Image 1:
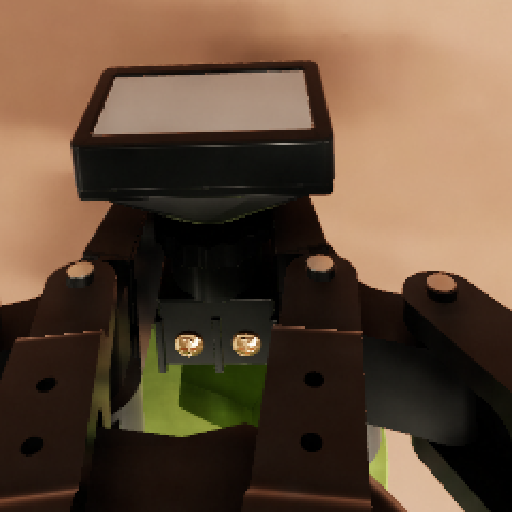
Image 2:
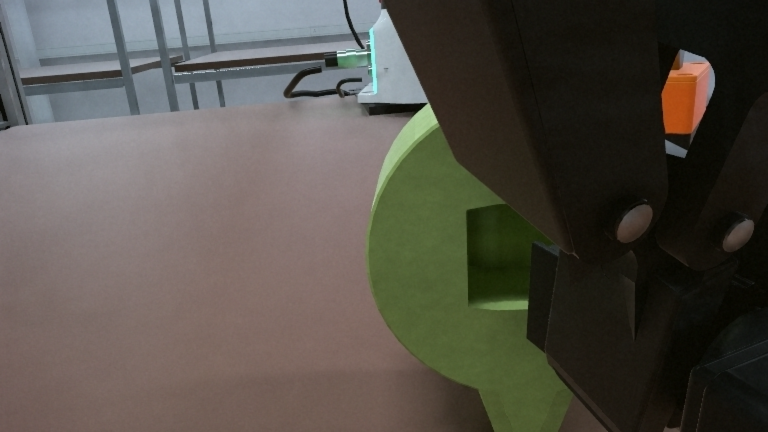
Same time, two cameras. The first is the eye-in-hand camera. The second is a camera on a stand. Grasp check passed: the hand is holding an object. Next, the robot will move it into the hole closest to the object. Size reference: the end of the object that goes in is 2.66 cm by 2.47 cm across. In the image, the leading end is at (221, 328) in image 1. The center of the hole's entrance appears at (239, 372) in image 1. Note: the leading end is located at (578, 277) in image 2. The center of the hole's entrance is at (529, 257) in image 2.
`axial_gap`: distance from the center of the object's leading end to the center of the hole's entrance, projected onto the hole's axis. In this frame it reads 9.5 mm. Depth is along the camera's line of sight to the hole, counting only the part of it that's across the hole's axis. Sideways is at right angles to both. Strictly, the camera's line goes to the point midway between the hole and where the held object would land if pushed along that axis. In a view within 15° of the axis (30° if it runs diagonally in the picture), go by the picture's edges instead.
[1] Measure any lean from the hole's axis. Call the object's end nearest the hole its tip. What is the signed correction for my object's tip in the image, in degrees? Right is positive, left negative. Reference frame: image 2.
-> 22°
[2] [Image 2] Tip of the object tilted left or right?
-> Left
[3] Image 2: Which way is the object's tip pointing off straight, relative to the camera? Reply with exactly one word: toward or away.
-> toward
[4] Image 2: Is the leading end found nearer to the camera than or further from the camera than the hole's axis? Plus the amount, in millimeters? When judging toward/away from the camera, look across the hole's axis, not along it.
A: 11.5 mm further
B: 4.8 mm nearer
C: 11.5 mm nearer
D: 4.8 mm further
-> D
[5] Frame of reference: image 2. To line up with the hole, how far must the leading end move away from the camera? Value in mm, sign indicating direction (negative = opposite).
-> -4.8
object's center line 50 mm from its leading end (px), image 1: (207, 135)
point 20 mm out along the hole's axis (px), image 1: (275, 313)
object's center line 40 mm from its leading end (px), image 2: (754, 382)
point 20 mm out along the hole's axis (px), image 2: (547, 296)
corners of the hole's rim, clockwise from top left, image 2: (466, 205), (595, 199), (589, 307), (468, 311)
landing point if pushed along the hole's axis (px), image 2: (567, 259)
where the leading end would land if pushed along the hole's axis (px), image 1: (205, 356)
